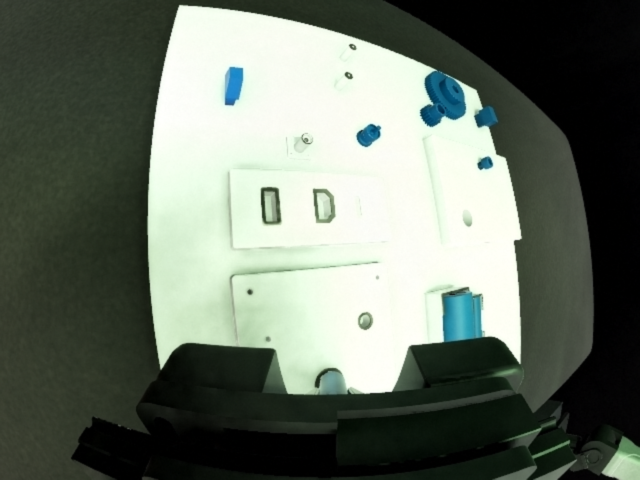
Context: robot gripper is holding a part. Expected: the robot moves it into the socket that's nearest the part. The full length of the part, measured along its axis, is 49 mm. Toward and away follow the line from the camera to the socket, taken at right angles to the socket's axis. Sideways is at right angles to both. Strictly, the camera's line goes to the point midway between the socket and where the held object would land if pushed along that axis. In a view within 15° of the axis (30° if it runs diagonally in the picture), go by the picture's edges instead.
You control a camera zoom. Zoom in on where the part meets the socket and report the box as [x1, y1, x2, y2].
[290, 340, 390, 440]
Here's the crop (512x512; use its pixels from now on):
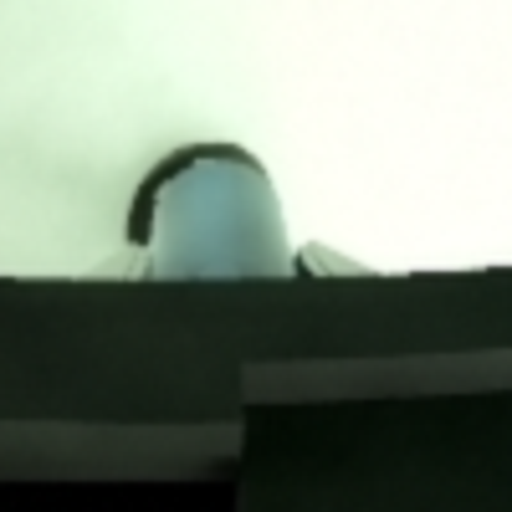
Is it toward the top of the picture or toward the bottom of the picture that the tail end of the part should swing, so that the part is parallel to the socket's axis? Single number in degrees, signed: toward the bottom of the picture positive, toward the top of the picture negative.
-14
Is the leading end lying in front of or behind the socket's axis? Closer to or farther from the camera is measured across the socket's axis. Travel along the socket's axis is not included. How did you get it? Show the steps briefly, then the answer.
Leading end at (218, 220), socket at (204, 222)
Gap along the axis ≈ 7.6 mm
Pushed straight in, it lands at (190, 204)
Its miss has a component of 21.6 px toward the viewer
Scale that way ≈ 6.55 px/mm
Offset = 21.6 / 6.55 = 3.3 mm
Answer: in front
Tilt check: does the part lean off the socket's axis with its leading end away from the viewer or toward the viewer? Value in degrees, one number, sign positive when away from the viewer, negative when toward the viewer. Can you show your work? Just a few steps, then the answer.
Leading end at (218, 220)
20 mm back along its center line: (221, 269)
If it were straight, that would be at (302, 267)
The difference has a component of 56.9 px toward the viewer
At about 7.24 px/mm, that's 56.9 / 7.24 = 7.9 mm
Its tail end leans asin(7.9 / 20) = 23° that way, so its leading end points away from the viewer
Answer: 23
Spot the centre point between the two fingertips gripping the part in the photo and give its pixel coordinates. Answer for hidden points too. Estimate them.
(215, 274)
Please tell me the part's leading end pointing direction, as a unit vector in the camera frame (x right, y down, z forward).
[0.03, 0.20, 0.98]
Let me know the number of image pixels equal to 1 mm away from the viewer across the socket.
6.5
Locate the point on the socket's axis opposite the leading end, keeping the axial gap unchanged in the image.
(233, 238)
